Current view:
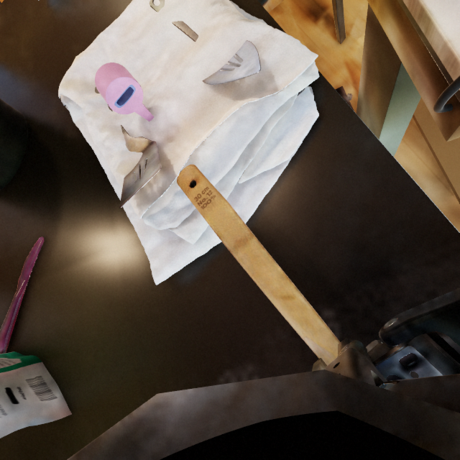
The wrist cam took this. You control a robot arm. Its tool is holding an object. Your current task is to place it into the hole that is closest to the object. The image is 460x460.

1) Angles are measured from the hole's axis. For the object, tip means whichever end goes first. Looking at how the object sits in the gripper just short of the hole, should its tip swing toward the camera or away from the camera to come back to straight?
Its tip should swing 8° toward the camera.

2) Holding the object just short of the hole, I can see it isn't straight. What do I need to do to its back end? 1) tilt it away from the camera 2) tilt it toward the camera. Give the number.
1

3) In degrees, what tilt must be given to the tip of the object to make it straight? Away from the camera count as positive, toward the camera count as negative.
-8°
